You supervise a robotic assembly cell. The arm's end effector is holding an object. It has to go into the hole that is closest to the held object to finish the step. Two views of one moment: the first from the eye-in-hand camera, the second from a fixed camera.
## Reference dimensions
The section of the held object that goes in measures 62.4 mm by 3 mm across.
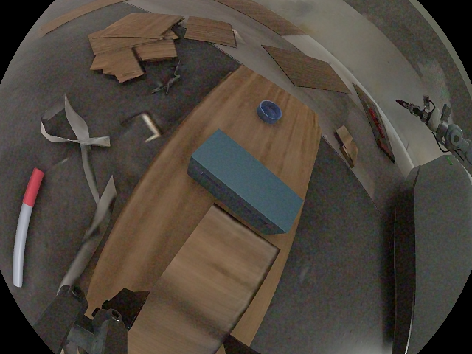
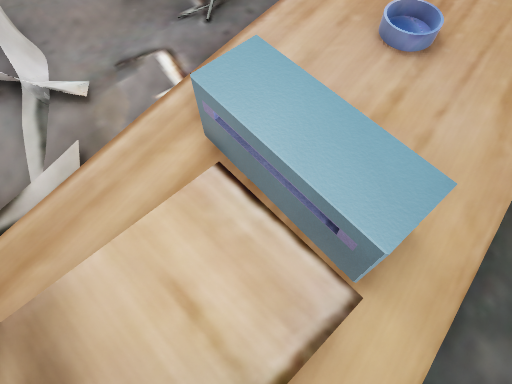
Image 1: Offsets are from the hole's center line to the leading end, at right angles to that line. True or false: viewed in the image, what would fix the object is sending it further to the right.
False

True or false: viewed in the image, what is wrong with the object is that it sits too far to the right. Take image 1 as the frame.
True

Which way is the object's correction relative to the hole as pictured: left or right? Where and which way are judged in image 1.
Left
